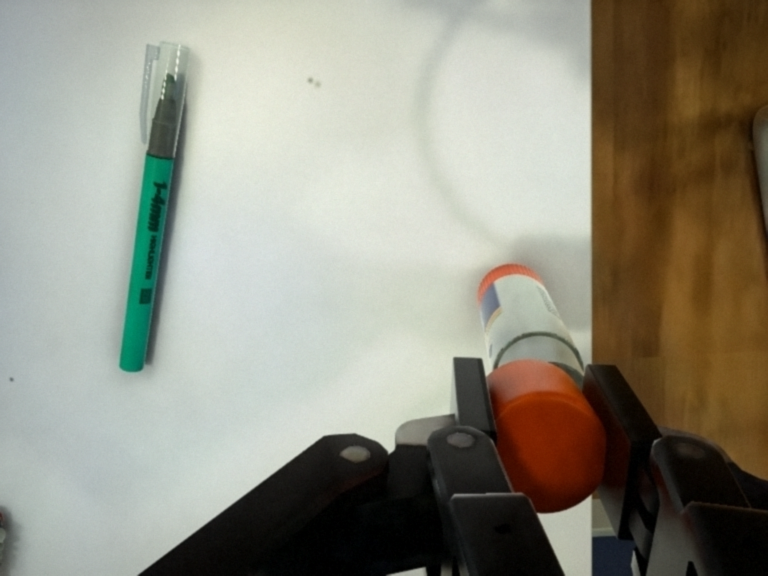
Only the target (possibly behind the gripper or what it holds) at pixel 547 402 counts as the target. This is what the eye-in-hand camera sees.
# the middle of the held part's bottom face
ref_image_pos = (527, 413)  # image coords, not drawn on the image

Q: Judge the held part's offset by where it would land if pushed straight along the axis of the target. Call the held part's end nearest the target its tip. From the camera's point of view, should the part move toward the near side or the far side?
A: Toward the far side.
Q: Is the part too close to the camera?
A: Yes.
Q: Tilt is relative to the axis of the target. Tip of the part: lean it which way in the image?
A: Right
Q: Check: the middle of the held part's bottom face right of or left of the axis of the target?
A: Left
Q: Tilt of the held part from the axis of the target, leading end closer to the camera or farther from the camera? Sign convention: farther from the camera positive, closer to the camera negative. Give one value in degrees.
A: 6.5
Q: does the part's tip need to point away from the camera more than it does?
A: no
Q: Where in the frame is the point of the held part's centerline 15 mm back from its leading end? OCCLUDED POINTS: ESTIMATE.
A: (536, 436)
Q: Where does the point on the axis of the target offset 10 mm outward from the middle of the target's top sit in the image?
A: (553, 419)
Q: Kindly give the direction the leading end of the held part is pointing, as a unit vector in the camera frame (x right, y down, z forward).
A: [0.06, -0.17, 0.98]
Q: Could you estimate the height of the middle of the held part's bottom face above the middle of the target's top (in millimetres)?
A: 18.5
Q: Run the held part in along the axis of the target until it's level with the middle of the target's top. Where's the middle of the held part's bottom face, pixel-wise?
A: (518, 381)
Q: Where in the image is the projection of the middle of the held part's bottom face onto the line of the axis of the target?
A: (559, 436)
